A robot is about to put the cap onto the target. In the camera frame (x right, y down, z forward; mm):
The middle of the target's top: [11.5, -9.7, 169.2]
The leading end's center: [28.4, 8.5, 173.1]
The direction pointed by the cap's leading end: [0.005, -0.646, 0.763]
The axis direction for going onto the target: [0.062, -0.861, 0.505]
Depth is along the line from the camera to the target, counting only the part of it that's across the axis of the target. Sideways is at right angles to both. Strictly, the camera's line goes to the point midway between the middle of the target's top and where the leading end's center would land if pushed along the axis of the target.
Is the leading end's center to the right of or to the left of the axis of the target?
right
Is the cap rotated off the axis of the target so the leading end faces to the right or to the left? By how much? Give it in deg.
left, 4.9 degrees
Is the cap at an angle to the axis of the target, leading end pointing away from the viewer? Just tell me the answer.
yes
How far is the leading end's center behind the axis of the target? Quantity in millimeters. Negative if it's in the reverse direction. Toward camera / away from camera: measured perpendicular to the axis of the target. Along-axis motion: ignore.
14.3
